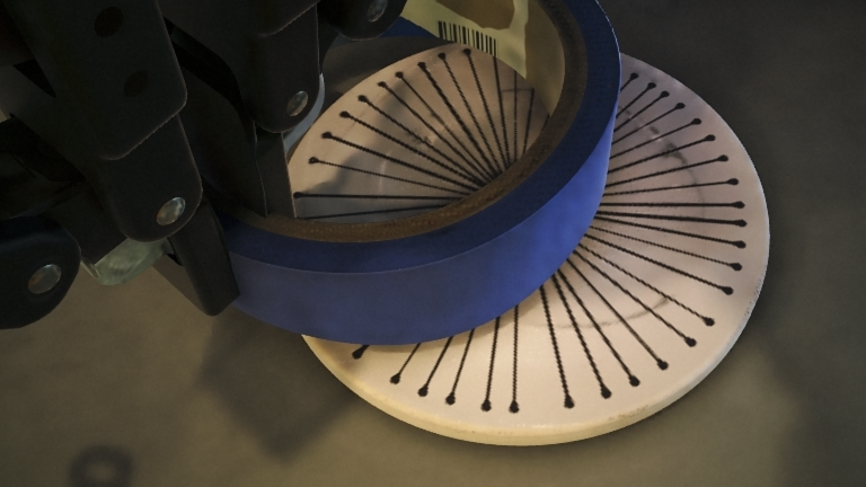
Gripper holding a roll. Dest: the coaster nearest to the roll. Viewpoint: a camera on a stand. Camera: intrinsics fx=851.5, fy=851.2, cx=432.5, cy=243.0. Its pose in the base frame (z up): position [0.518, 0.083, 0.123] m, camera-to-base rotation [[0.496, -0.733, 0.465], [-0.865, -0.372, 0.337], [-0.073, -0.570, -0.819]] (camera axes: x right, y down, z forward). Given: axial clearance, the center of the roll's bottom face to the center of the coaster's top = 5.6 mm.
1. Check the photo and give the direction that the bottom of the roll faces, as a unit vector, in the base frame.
[-0.01, 0.00, -1.00]
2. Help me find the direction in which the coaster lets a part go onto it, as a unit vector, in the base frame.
[0.00, 0.00, -1.00]
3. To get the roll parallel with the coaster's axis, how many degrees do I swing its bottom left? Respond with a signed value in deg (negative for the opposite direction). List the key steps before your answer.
Bottom at (385, 152)
20 mm back along its center line: (373, 84)
If it were straight, that would be at (373, 85)
The difference has a component of 0.0 px right
At about 5.11 px/mm, that's 0.0 / 5.11 = 0.0 mm
Its tail end leans asin(0.0 / 20) = 0° that way
So: 0
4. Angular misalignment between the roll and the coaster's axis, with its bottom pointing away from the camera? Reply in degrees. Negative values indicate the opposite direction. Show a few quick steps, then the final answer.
If it were straight, the roll would be seen about 42° from end-on
It's seen about 42° from end-on
Its tail end leans 42 - 42 = 0°
So: 0
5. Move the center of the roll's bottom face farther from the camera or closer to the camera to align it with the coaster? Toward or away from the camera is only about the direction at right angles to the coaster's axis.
closer
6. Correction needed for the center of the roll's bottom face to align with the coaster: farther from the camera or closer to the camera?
closer
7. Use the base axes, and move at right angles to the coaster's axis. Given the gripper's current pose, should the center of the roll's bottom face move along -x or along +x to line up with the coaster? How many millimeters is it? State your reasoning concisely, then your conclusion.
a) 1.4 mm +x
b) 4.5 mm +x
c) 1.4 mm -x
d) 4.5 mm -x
Move right ≈ 26.3 mm, along [0.55, -0.84, 0.00]
Move farther from the camera ≈ -11.9 mm, along [0.84, 0.55, 0.00]
x: 26.3 × 0.55 + -11.9 × 0.84 = 4.5 mm
So: b
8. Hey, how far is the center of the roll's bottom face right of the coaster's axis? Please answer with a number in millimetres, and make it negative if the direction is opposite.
-26.3
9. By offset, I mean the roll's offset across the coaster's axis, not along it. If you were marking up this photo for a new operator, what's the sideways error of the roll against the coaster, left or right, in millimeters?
Left, 26.3 mm
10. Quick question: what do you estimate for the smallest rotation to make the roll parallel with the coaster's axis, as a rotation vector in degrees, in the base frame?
[0, 0, 0]
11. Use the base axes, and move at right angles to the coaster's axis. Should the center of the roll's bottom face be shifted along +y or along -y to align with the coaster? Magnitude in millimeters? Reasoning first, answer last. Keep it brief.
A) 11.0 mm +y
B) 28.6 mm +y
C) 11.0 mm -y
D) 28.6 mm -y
Move right ≈ 26.3 mm, along [0.55, -0.84, 0.00]
Move farther from the camera ≈ -11.9 mm, along [0.84, 0.55, 0.00]
y: 26.3 × -0.84 + -11.9 × 0.55 = -28.6 mm
So: D
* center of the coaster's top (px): (514, 200)
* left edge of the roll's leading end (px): (166, 172)
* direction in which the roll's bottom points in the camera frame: [0.07, 0.57, 0.82]
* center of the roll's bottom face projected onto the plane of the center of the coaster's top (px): (388, 169)
